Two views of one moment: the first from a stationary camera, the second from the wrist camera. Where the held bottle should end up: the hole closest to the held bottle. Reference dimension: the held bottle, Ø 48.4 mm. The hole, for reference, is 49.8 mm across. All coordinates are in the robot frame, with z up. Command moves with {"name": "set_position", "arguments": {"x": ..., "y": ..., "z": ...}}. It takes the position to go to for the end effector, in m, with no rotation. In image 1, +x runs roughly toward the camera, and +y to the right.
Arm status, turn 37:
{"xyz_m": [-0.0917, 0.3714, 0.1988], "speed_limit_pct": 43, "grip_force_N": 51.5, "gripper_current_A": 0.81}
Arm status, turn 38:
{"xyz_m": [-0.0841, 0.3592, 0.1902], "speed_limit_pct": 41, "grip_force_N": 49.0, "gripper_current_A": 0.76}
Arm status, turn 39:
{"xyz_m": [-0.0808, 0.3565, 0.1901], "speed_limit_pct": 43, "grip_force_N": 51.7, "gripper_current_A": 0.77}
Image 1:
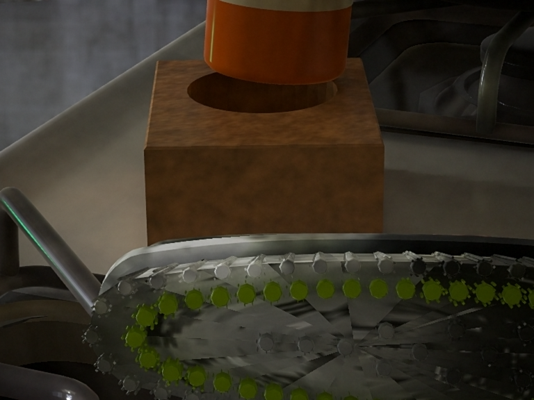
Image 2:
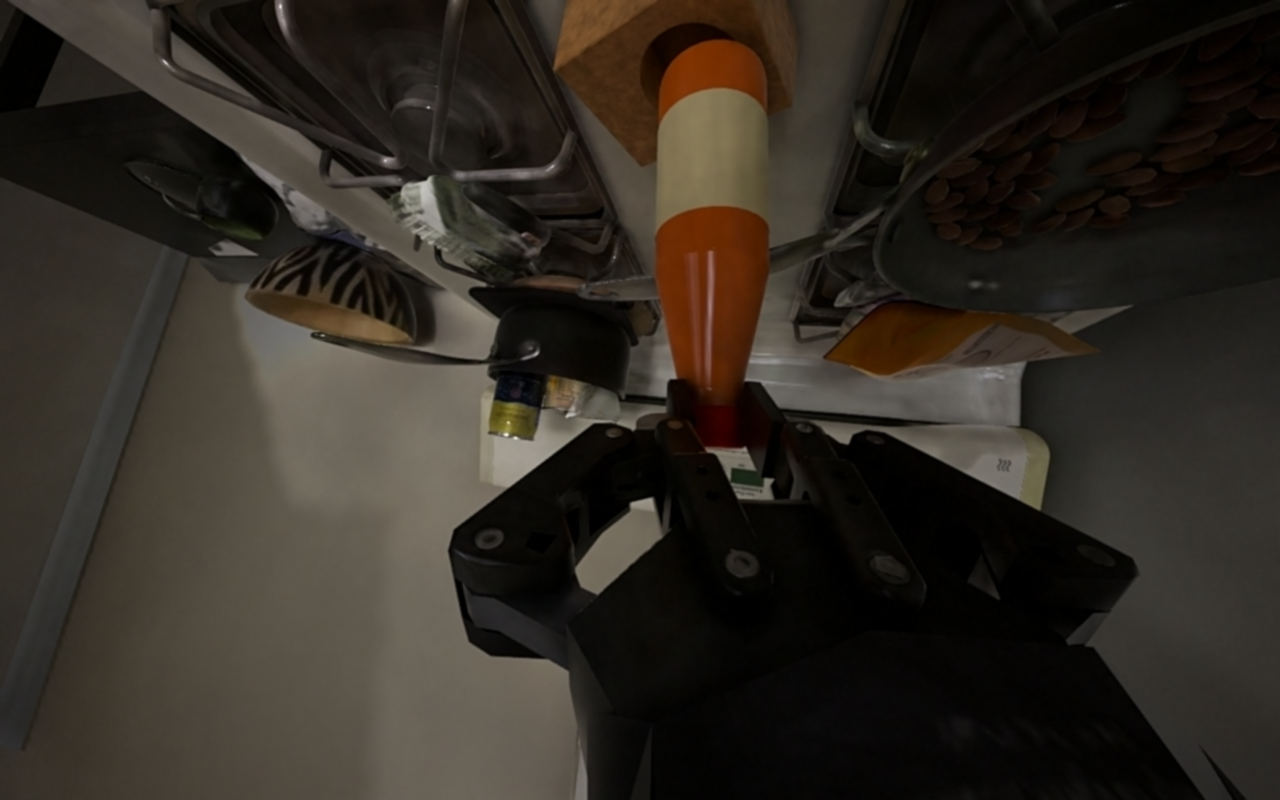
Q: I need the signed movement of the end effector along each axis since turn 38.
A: [0.0033, -0.0027, -0.0001]
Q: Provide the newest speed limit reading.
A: 43%
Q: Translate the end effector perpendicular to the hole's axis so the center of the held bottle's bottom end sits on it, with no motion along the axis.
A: {"name": "set_position", "arguments": {"x": -0.0727, "y": 0.3523, "z": 0.1901}}
